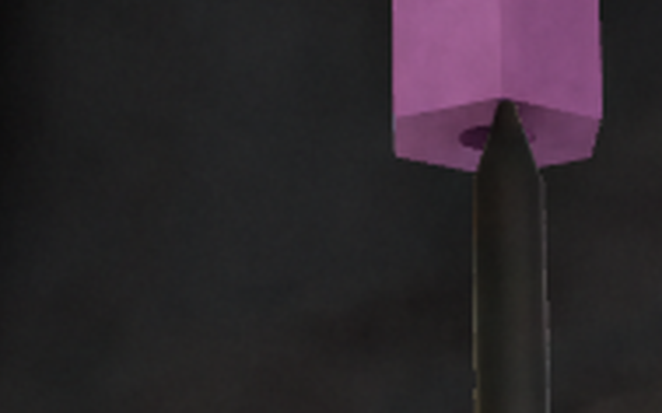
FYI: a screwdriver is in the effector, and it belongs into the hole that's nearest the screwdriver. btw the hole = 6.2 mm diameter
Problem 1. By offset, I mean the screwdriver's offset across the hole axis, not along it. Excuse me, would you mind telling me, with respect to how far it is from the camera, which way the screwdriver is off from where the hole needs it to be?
Too near the camera
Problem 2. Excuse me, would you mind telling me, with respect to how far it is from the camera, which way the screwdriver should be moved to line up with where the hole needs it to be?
Farther from the camera
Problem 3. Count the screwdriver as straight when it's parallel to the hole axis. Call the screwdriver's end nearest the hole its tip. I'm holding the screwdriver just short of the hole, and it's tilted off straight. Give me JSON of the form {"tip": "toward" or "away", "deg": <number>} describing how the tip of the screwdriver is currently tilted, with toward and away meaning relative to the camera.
{"tip": "away", "deg": 10.6}
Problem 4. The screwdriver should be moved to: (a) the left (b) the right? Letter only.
a
